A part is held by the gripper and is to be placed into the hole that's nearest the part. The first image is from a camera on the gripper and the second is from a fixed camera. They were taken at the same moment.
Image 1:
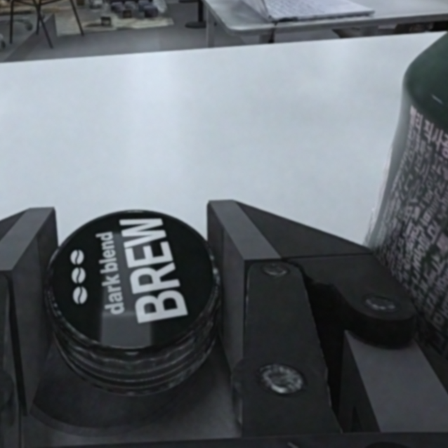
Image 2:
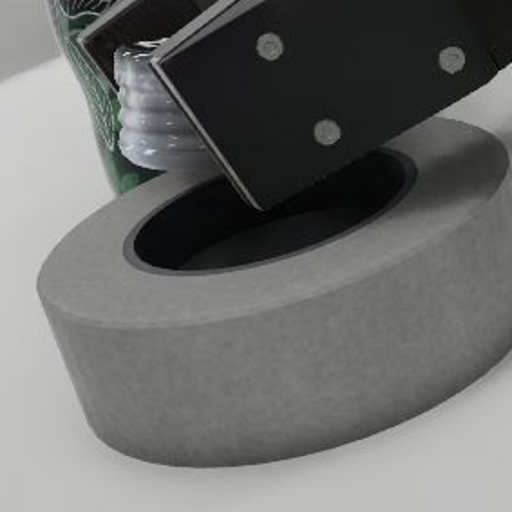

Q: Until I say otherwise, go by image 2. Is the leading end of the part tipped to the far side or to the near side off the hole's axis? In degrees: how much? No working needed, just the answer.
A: 6° to the near side

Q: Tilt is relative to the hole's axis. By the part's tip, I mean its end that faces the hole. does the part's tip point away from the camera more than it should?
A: no

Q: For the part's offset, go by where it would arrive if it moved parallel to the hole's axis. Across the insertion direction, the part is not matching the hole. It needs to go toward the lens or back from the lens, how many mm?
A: Toward the lens, 7.3 mm.

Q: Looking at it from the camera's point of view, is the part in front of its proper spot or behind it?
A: behind

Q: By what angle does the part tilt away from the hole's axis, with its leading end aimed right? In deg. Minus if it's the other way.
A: -12
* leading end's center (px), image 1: [136, 314]
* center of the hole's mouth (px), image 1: [108, 338]
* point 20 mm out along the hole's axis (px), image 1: [98, 277]
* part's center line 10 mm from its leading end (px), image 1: [134, 290]
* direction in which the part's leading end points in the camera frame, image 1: [0.03, 0.74, 0.67]
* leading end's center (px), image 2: [241, 148]
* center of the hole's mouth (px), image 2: [269, 205]
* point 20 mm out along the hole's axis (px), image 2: [233, 87]
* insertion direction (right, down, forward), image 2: [0.25, 0.89, 0.38]
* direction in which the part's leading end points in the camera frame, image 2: [0.07, 0.96, 0.27]
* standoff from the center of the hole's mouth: 8.2 mm
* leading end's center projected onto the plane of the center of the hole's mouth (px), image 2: [255, 194]
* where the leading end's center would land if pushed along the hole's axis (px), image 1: [138, 338]
